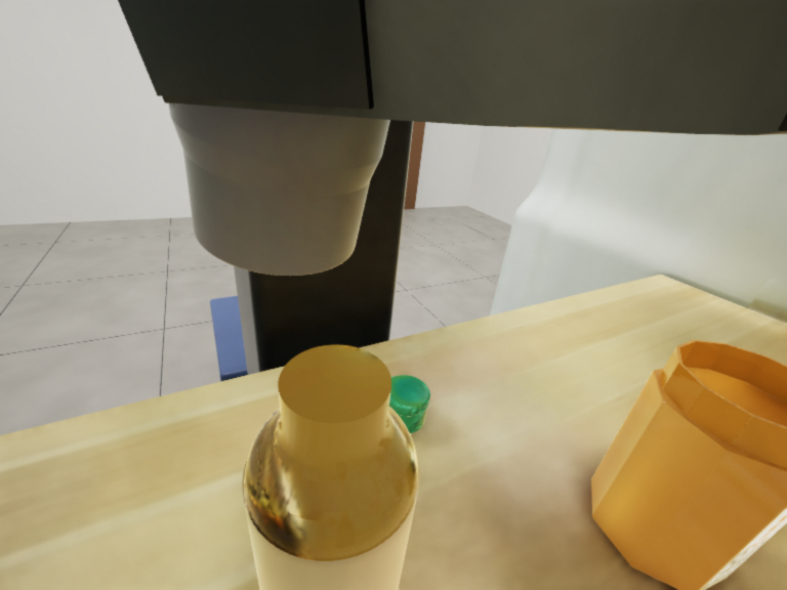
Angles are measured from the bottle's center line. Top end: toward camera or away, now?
toward

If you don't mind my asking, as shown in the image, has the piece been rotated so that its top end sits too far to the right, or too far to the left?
Its top end sits 7.0° too far to the right.

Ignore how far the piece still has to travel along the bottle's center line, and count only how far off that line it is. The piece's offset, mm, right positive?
-10.1 mm

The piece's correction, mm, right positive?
10.1 mm

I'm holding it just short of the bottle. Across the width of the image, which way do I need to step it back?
To the right.
